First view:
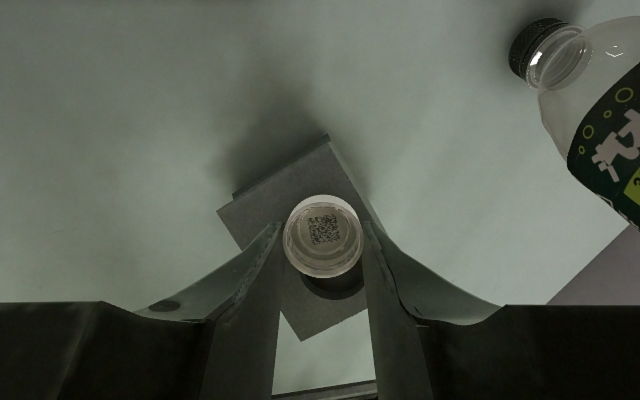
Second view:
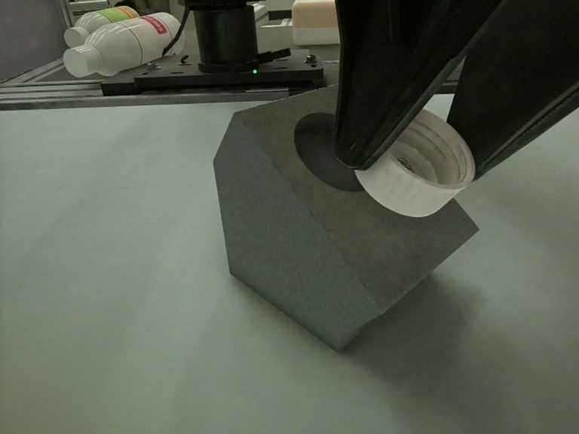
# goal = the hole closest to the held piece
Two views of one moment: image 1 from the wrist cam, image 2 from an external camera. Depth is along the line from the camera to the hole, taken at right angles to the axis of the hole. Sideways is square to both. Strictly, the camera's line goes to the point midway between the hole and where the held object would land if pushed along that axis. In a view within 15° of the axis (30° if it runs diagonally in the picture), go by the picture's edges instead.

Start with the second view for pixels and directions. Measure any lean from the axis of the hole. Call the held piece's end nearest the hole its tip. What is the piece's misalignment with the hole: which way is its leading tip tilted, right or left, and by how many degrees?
Right, 5 degrees

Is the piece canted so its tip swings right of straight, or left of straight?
Right

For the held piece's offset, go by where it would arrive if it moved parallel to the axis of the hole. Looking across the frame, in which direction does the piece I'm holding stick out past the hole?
To the right.

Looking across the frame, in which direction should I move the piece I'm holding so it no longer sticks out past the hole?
To the left.

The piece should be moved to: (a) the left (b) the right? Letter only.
a

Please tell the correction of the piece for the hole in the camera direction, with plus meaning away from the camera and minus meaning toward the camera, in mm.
+14.4 mm

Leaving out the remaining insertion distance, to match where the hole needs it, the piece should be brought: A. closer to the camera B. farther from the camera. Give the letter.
B
